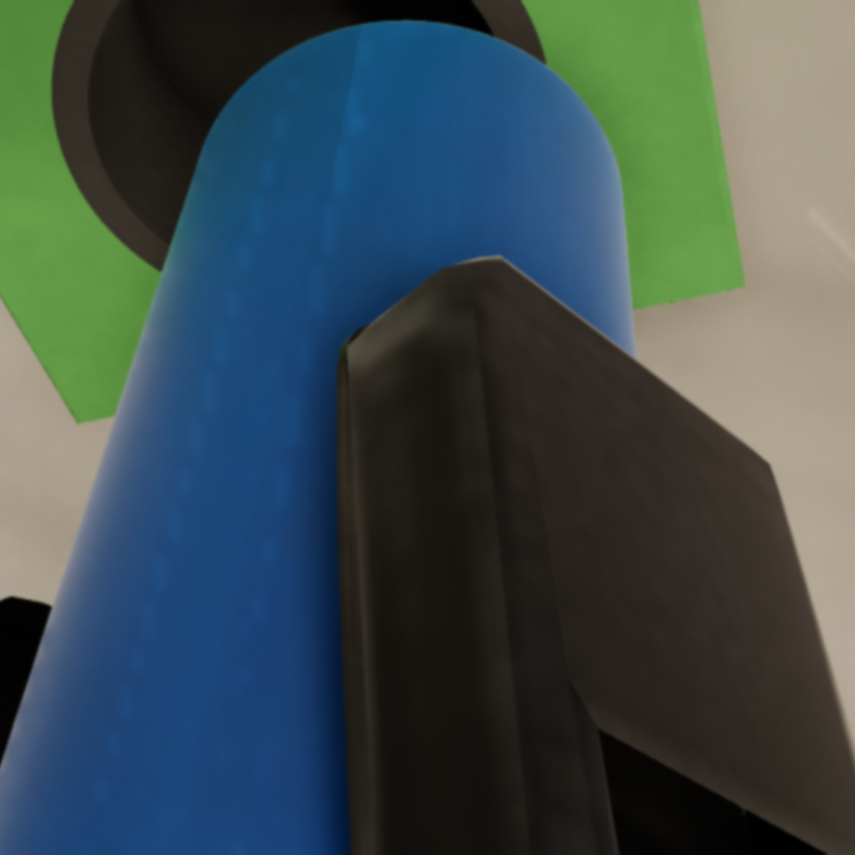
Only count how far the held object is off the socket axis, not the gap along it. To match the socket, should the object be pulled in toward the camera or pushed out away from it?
Pushed out
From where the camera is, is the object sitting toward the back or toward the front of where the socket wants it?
front
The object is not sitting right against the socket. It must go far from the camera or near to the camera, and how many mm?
Far from the camera, by 6 mm.
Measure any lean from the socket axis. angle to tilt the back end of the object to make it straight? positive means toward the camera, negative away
-2.5°
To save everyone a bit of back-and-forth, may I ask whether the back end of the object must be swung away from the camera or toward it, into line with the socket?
Away
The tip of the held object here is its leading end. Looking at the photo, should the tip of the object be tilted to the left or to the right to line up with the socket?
To the left.
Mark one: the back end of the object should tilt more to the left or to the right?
right
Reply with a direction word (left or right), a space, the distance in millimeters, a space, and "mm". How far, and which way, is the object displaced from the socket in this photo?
right 9 mm
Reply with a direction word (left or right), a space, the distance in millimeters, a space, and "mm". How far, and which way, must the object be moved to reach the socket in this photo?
left 9 mm
